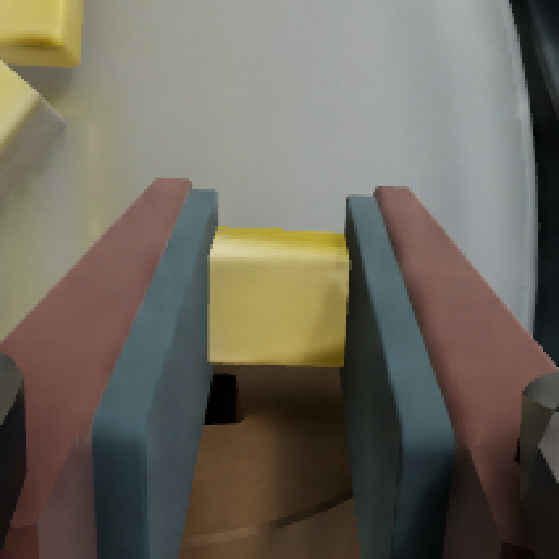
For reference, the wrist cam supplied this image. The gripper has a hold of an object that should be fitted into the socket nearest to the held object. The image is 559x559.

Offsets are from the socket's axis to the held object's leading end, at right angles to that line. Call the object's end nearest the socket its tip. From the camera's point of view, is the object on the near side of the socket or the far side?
The near side.
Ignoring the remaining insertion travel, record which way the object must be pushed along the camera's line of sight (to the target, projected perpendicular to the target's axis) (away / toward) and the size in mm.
Away, 5 mm
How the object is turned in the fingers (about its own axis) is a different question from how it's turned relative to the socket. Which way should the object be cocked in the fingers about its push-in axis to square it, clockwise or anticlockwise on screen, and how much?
clockwise, 7°
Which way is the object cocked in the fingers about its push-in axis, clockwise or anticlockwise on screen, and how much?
anticlockwise, 7°
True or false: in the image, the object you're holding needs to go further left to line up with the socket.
True
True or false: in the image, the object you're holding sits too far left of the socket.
False
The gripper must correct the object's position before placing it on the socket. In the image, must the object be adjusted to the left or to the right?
To the left
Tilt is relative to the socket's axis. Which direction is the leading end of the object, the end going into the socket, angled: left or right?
left
